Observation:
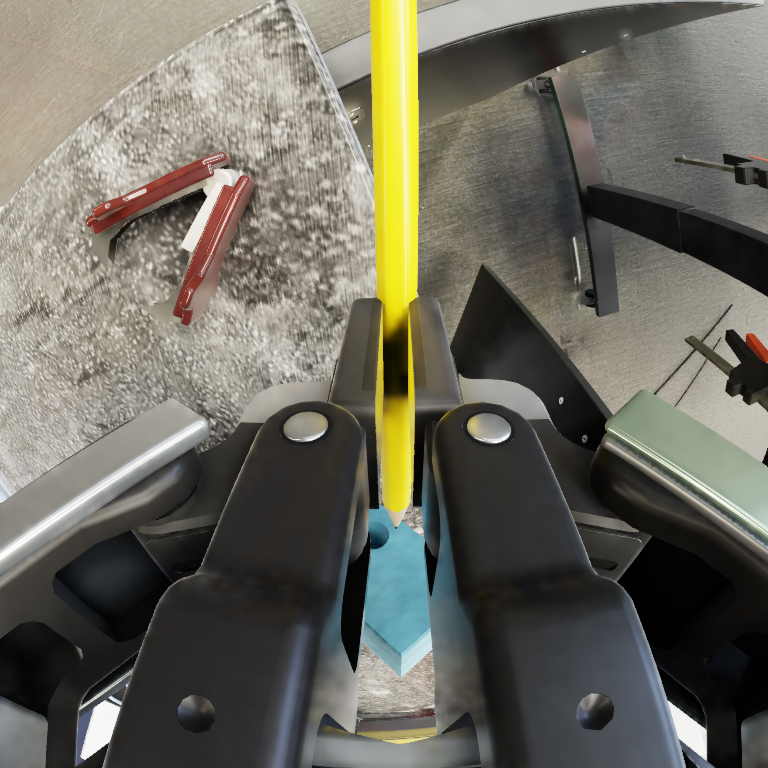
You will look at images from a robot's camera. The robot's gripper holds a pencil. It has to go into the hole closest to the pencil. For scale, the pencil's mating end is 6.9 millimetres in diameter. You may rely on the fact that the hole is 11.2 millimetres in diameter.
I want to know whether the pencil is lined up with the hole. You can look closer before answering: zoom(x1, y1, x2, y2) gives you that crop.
zoom(340, 430, 480, 570)
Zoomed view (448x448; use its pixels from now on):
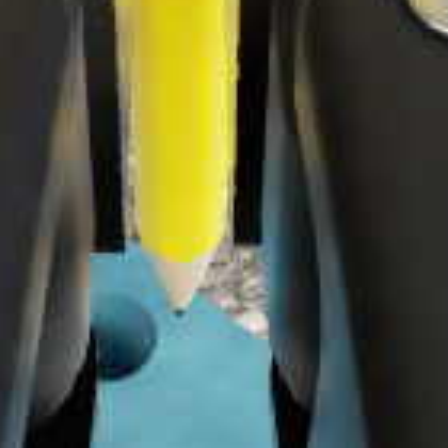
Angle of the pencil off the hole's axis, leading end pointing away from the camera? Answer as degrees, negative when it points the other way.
+1
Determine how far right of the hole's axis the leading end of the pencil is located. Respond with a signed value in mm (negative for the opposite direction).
+8
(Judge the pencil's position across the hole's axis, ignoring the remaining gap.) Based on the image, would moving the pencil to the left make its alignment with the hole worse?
No
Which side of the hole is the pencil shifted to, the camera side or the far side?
The far side, 2 mm.
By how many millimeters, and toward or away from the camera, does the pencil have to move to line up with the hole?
2 mm toward the camera.
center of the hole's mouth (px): (101, 336)
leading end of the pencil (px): (179, 316)
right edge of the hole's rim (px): (158, 334)
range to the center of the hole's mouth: 12.7 cm
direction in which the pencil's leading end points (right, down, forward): [0.02, 0.83, 0.55]
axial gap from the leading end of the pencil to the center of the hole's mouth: 0 mm
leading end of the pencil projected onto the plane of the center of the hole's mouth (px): (179, 319)
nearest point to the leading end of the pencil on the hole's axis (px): (101, 333)
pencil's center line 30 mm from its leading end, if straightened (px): (177, 98)
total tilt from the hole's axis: 1°
